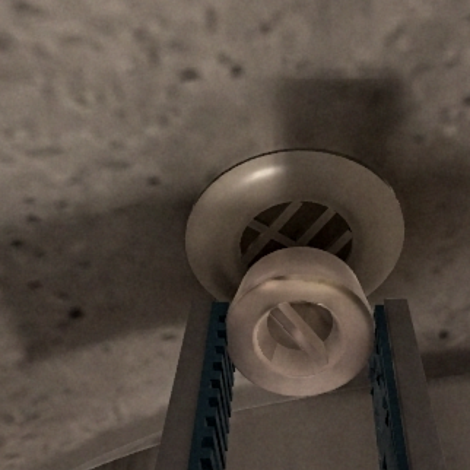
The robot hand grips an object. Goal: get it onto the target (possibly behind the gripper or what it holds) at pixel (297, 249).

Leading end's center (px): (300, 298)
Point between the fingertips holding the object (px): (299, 330)
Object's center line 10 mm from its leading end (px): (300, 322)
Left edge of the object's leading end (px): (238, 302)
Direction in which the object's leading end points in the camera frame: [-0.02, -0.36, 0.93]
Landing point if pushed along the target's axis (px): (298, 278)
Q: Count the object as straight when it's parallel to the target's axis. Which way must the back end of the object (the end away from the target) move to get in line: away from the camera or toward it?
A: Away from the camera
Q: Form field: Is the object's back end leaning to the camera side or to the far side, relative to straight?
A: The back end leans 11° to the camera side.
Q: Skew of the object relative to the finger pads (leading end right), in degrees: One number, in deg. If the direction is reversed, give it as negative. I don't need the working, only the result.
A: 1
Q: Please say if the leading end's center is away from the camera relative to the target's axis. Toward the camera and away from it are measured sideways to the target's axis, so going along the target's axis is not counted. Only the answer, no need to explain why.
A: Yes
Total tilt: 12°
